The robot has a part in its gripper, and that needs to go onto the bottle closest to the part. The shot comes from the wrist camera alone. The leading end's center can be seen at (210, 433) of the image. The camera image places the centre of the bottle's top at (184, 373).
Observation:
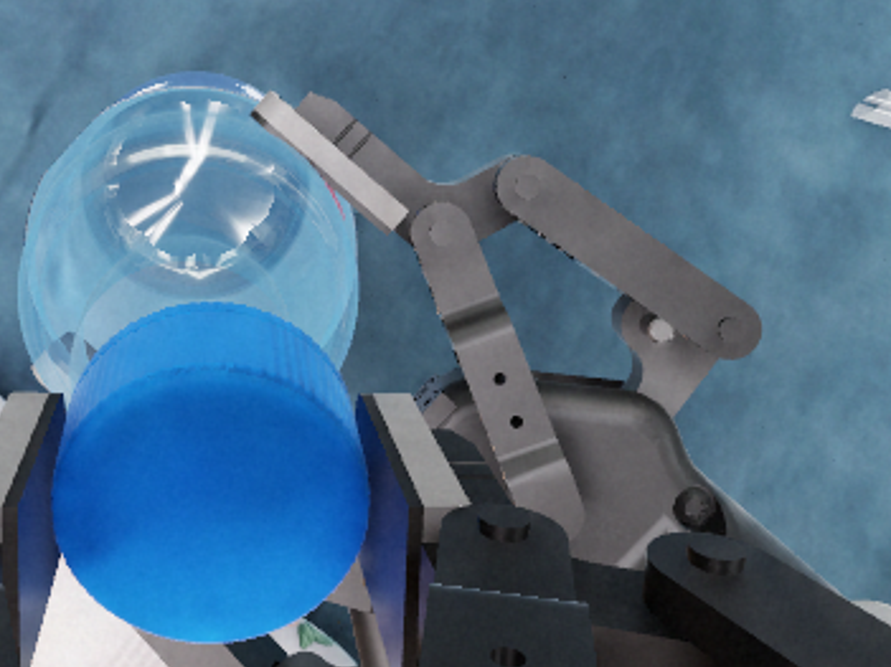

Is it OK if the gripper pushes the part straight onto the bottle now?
Not yet. Tilt the part's rear end 8 degrees toward the viewer, pivoting on its leading end. Shift the part 0.39 cm to the left and 0.64 cm toward the viewer. Then guide it straight on.
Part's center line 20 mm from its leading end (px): (211, 514)
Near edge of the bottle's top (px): (185, 260)
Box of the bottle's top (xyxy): [69, 262, 299, 482]
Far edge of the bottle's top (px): (183, 483)
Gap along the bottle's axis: 0.67 cm
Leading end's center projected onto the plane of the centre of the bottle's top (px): (210, 415)
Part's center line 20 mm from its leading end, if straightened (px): (211, 494)
